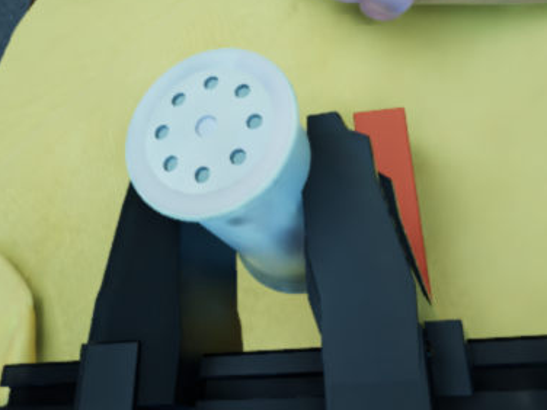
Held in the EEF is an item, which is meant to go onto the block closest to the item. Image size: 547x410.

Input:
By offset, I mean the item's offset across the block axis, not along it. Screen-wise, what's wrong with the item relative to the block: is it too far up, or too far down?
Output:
It's too far up on the screen.

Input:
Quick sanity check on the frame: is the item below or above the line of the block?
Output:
Above

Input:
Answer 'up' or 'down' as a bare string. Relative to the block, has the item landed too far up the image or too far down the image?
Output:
up

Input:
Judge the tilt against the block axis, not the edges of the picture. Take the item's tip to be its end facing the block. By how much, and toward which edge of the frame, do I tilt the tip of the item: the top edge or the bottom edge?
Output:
9° toward the top edge

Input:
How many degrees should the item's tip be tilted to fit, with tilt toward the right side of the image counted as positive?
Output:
-7°

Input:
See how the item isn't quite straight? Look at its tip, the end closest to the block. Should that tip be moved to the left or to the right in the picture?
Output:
Left

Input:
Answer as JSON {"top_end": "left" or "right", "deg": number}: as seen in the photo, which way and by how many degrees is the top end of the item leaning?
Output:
{"top_end": "left", "deg": 7}

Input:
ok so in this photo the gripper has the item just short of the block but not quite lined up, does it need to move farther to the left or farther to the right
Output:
farther to the right
